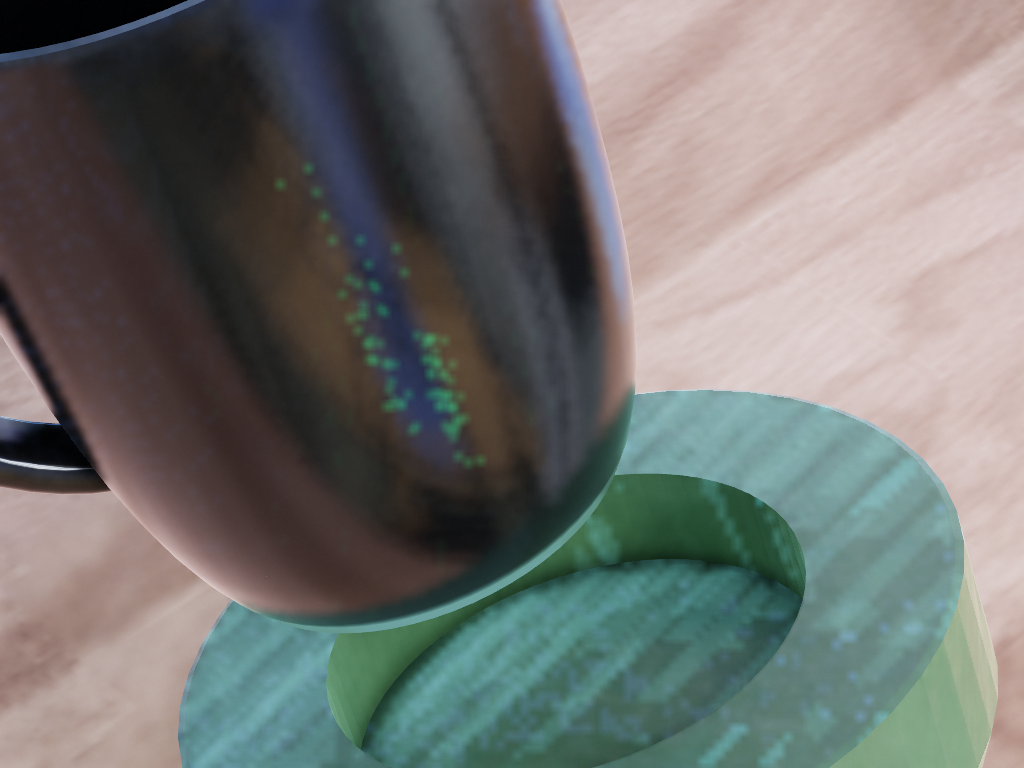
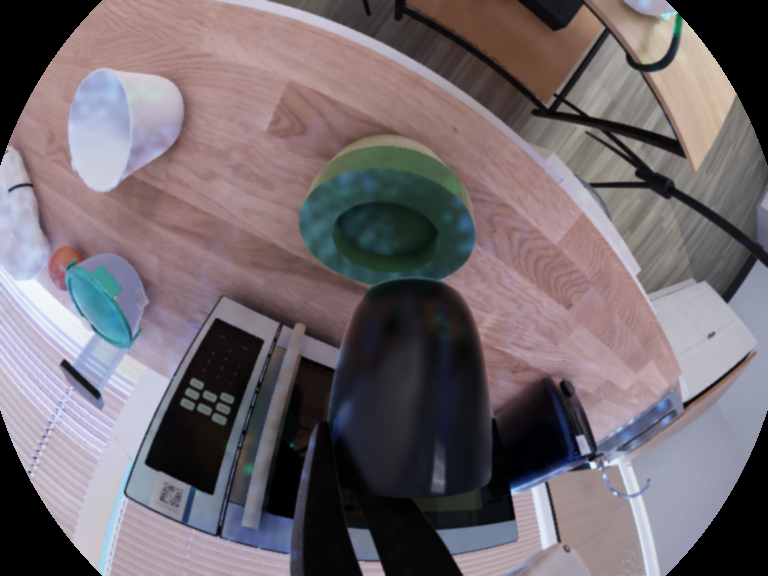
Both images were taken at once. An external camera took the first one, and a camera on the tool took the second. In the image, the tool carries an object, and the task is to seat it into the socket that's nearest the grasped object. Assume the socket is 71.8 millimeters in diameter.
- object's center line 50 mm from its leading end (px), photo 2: (410, 384)
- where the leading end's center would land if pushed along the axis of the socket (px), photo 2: (416, 248)
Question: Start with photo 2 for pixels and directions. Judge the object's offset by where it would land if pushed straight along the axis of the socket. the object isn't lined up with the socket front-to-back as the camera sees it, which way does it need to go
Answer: forward, toward the camera
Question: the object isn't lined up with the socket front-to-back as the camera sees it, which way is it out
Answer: back, away from the camera
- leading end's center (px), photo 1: (425, 494)
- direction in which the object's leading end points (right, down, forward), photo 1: [0.34, 0.78, 0.53]
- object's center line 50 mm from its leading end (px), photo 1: (291, 199)
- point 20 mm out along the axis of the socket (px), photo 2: (381, 267)
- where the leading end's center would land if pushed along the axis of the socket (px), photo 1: (503, 714)
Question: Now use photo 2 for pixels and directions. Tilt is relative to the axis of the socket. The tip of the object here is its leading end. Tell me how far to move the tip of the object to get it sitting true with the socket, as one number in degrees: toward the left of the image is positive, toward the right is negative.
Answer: -3°
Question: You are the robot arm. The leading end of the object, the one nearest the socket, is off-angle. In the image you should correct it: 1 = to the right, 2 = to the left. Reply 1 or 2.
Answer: 1
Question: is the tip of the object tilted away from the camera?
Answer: no
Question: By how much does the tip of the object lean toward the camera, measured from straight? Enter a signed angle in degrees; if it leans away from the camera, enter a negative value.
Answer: 3°
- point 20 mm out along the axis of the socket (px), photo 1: (526, 511)
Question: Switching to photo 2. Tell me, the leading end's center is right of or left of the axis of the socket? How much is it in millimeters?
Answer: right, 20.7 mm
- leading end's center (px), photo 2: (412, 299)
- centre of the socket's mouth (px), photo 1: (563, 621)
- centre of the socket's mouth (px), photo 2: (385, 242)
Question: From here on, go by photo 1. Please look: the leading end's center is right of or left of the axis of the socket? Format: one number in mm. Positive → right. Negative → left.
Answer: -12.4
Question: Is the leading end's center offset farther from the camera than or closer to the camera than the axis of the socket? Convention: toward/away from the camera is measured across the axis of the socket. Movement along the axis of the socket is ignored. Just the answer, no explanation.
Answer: closer
